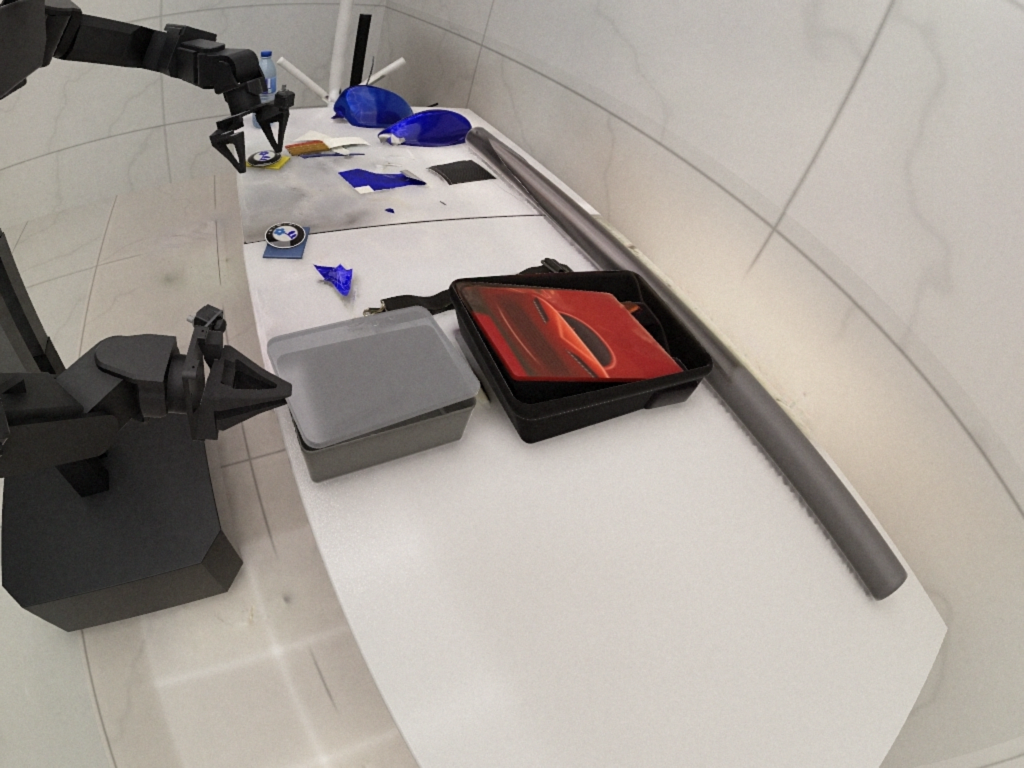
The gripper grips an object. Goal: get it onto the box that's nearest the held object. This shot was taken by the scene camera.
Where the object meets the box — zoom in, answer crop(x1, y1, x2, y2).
crop(190, 150, 580, 540)
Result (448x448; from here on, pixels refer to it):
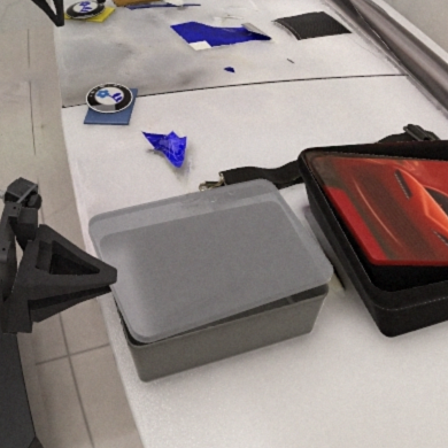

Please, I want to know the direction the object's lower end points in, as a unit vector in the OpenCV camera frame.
[-0.34, 0.63, 0.70]

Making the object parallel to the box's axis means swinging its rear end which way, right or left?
Left

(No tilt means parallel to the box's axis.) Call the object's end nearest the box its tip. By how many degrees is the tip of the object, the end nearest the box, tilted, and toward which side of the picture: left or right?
6° to the left

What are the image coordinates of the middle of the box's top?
(211, 264)

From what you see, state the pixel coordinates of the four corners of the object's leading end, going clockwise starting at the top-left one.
(84, 223), (267, 181), (336, 279), (136, 347)

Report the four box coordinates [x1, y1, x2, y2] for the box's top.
[97, 199, 333, 351]

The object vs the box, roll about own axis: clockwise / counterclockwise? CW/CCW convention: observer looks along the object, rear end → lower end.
Counterclockwise

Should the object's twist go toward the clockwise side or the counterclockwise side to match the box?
clockwise

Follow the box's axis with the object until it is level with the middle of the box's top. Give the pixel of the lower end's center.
(209, 265)

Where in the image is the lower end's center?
(210, 251)

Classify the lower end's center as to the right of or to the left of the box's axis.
Left

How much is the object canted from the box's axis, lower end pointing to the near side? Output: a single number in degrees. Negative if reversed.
-1

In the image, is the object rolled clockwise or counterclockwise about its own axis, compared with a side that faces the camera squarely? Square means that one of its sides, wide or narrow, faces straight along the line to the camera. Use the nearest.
Counterclockwise

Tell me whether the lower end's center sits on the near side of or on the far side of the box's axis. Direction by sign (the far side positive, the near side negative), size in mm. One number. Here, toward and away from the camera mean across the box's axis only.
-1.4

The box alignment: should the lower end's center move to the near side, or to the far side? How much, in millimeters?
Far side, 1.4 mm
